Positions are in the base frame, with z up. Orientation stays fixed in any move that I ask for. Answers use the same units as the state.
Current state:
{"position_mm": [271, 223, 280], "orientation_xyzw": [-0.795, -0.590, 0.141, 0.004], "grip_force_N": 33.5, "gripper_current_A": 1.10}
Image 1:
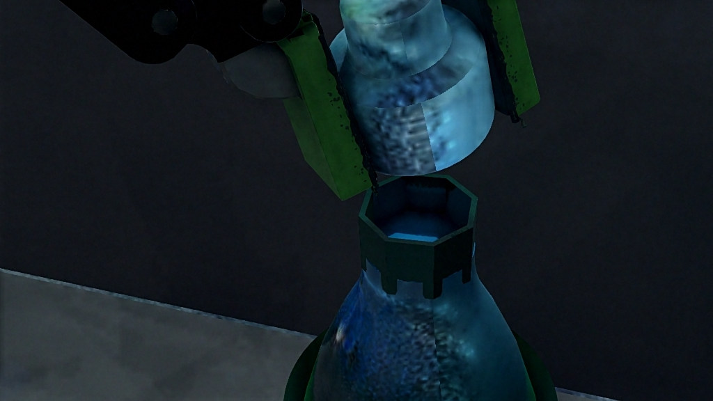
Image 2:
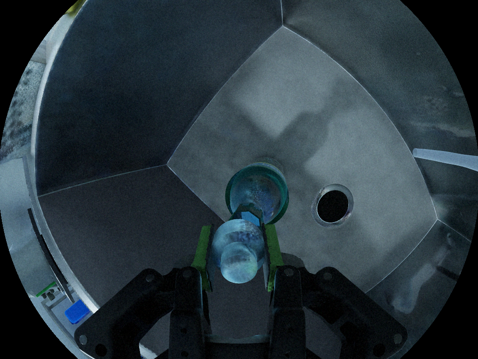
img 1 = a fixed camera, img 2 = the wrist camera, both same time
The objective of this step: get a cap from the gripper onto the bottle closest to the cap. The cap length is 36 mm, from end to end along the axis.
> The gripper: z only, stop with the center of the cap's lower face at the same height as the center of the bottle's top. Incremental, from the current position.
[0, 0, -25]
